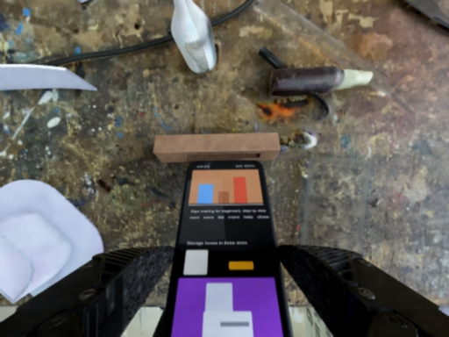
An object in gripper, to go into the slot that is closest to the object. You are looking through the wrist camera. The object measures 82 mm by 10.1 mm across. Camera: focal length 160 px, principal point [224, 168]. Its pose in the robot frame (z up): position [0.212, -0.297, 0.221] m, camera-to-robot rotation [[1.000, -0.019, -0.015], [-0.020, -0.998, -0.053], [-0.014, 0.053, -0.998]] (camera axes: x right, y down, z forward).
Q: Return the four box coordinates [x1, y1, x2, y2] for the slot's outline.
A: [184, 153, 261, 159]
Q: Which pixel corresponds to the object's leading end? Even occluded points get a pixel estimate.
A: [225, 162]
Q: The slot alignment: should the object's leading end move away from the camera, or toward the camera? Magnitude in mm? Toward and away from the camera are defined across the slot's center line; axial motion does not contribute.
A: Can't tell exactly from this view: somewhere between 3.0 mm toward and 8.0 mm away. I'd look again from closer, or from another side.
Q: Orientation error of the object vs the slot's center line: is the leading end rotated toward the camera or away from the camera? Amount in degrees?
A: 12.5° away
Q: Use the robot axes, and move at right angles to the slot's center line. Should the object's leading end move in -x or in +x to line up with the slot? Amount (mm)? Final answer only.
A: 2.6 mm -x
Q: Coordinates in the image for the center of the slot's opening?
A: [222, 156]
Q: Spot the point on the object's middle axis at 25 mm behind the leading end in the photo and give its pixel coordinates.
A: [225, 181]
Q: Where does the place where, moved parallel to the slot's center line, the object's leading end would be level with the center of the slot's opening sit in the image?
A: [225, 156]
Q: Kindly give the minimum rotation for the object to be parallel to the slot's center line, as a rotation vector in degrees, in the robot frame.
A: [12, 0, 0]
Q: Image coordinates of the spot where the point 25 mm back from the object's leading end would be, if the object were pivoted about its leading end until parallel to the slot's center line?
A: [225, 183]
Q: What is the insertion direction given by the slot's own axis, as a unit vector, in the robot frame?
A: [0.00, 0.91, -0.42]
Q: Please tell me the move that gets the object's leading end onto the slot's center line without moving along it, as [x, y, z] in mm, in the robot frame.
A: [-2.6, 0.2, 0.3]
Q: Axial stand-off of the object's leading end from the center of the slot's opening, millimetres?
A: 7.2 mm
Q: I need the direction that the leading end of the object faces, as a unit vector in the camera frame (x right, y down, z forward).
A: [0.00, -0.82, 0.57]
